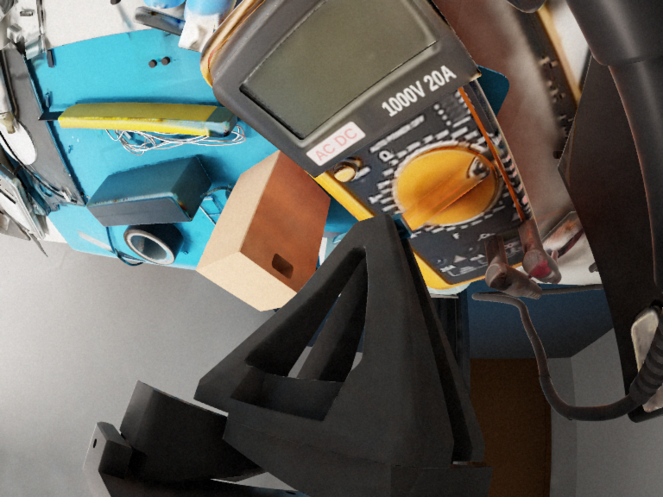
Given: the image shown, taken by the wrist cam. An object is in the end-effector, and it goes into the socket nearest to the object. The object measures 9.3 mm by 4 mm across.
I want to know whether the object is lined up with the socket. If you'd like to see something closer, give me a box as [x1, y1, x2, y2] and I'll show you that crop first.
[230, 150, 410, 330]
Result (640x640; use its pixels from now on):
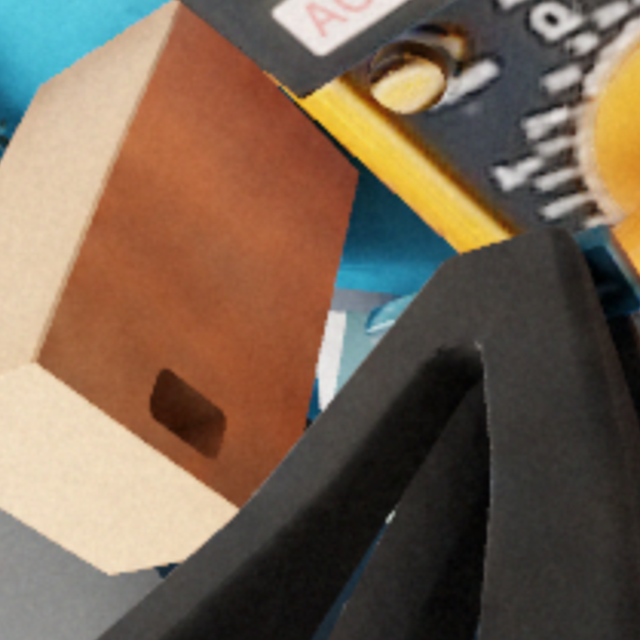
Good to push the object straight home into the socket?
Not yet. Twist the object 10 deg anticlockwise, as seen from its back end. Then push it straight in.
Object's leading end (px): (387, 348)
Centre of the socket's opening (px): (188, 414)
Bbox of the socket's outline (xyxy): [149, 368, 226, 459]
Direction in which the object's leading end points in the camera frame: [-0.78, 0.28, 0.56]
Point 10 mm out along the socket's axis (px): (246, 396)
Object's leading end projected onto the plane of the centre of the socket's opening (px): (185, 413)
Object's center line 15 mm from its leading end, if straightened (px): (505, 310)
